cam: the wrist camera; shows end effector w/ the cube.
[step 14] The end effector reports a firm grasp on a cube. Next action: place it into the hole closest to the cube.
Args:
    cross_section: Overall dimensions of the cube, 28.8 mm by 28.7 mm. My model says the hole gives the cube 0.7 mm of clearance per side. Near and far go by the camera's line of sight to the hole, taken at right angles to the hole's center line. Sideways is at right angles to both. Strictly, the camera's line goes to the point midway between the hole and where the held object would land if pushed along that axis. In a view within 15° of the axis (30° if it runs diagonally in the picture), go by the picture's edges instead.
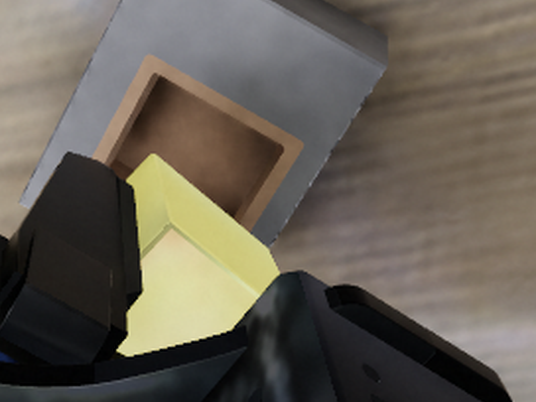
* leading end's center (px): (157, 259)
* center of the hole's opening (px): (184, 169)
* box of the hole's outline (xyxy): [89, 71, 286, 262]
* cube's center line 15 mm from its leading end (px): (165, 298)
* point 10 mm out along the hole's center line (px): (174, 188)
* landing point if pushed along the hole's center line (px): (189, 197)
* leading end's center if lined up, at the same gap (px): (152, 227)
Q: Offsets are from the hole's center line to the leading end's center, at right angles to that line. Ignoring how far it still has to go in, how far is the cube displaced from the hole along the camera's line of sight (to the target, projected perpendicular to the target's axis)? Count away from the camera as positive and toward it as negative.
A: +5 mm
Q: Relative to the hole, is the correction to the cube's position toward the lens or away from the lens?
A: Toward the lens
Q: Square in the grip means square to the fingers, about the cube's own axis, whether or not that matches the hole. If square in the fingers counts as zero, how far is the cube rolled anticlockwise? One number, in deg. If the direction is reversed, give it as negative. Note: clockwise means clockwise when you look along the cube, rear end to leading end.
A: -7.8
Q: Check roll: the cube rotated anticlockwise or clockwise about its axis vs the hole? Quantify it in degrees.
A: 15.0 degrees clockwise
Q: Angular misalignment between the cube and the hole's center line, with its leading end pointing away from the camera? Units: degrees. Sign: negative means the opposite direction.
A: 10.6
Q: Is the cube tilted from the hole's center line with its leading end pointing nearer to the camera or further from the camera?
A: further
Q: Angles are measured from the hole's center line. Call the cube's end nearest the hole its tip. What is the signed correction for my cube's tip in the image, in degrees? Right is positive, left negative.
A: 15.5°
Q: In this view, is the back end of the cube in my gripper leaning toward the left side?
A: No
